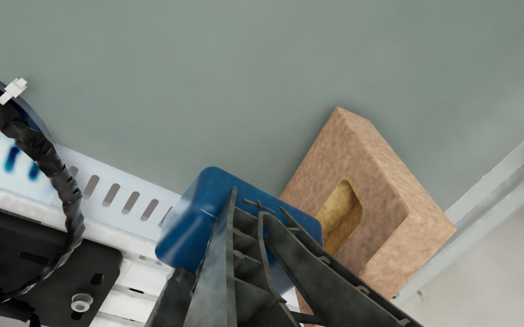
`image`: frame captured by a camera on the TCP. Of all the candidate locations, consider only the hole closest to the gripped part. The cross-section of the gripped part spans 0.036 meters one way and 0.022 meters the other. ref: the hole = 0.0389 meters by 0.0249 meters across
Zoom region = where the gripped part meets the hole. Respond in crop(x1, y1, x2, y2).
crop(130, 7, 450, 327)
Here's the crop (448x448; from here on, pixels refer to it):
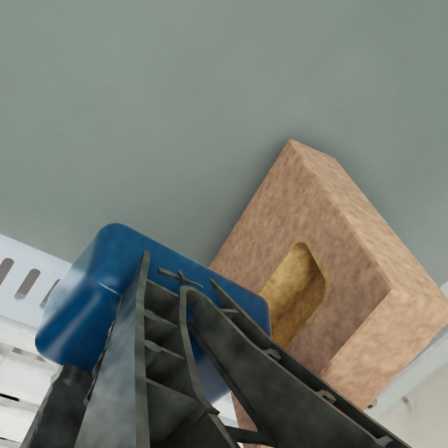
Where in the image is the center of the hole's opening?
[278, 309]
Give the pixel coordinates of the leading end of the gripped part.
[235, 361]
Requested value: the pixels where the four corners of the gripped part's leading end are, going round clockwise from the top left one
[200, 360], [273, 301], [279, 363], [198, 420]
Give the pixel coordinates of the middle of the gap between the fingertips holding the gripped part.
[132, 302]
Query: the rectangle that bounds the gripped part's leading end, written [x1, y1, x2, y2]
[198, 301, 279, 420]
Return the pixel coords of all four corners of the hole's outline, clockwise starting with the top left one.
[301, 234], [331, 290], [254, 386], [237, 325]
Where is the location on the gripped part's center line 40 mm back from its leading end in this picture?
[102, 300]
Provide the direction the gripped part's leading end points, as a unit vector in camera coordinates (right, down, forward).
[0.83, 0.46, 0.32]
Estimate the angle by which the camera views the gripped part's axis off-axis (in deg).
59°
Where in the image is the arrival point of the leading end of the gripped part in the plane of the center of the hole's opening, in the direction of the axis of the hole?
[276, 372]
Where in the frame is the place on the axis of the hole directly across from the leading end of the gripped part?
[239, 298]
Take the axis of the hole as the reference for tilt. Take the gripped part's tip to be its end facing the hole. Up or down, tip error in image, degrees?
Down 9°
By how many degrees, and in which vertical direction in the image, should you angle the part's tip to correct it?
9° up
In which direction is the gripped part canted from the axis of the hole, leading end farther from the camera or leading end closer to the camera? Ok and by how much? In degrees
farther, 1°
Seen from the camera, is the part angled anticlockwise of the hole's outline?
No
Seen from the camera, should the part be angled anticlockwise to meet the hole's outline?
Yes
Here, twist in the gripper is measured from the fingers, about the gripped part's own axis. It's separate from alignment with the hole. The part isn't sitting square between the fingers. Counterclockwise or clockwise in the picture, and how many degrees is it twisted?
Clockwise, 11°
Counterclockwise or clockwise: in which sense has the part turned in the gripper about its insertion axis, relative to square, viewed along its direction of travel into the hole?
Clockwise
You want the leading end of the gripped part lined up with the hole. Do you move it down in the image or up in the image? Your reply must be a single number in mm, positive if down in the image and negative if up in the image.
-17
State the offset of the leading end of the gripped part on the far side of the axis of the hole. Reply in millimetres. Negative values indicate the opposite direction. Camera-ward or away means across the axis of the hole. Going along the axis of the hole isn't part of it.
-7
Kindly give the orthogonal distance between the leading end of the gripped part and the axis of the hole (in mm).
18 mm
